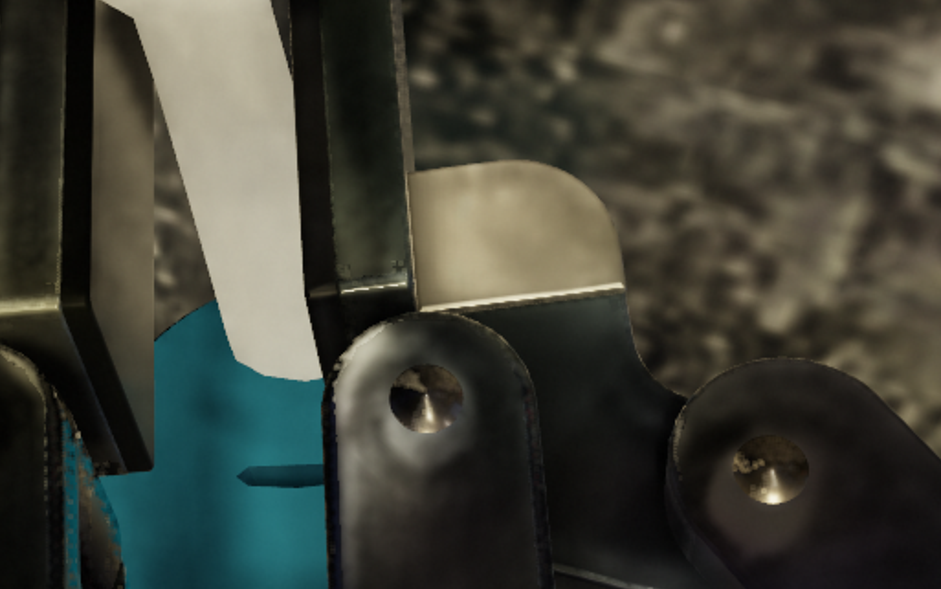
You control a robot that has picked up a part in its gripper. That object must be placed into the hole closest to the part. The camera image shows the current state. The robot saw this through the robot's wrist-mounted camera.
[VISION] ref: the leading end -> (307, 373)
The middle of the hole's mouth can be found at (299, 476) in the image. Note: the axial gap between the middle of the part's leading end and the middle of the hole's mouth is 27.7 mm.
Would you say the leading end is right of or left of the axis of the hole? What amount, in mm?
right, 4 mm
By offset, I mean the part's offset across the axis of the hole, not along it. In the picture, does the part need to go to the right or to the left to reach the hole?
It needs to go to the left.
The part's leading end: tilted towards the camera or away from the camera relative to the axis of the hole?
away
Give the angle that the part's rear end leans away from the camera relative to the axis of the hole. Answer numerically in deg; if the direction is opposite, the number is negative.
-5
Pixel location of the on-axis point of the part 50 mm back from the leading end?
(237, 180)
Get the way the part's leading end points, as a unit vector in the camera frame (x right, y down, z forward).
[0.12, 0.42, 0.90]
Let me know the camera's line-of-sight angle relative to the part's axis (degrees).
18°
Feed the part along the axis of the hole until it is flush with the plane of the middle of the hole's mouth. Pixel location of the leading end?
(338, 470)
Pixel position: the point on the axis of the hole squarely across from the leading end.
(262, 380)
